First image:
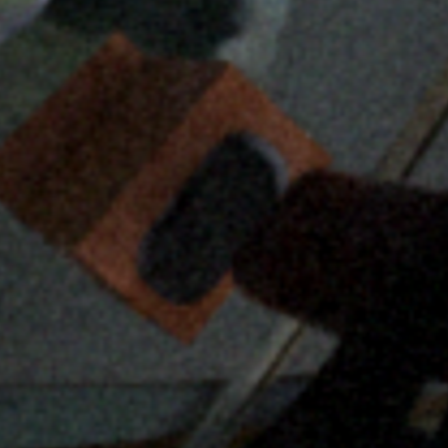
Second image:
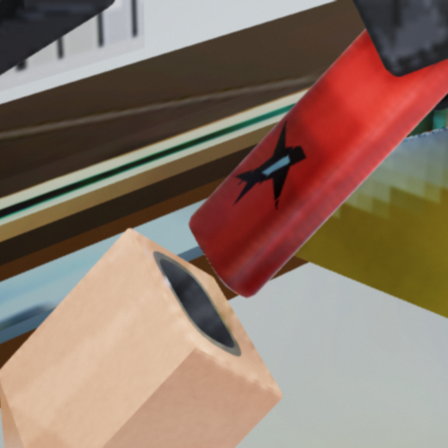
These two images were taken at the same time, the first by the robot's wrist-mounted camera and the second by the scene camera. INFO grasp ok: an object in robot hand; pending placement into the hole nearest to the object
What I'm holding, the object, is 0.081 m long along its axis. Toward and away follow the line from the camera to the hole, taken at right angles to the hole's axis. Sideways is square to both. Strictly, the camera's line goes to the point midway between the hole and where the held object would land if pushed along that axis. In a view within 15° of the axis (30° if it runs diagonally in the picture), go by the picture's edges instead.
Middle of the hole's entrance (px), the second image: x=196, y=302
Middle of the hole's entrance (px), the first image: x=214, y=217
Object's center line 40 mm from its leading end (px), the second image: x=359, y=109
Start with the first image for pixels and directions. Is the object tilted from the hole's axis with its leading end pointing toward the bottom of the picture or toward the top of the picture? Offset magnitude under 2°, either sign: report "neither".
neither
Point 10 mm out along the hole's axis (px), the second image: x=230, y=266
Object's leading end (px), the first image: x=284, y=233
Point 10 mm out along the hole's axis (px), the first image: x=238, y=226
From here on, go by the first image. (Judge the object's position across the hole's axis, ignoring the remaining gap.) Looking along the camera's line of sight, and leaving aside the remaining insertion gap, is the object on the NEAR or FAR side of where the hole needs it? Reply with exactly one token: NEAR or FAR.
FAR
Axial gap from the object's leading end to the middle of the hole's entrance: 10 mm
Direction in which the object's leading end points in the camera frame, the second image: [-0.68, 0.71, 0.16]
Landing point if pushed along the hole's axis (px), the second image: x=180, y=300
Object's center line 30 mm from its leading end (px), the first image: x=380, y=262
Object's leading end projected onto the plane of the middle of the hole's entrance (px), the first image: x=256, y=224
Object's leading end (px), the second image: x=216, y=261
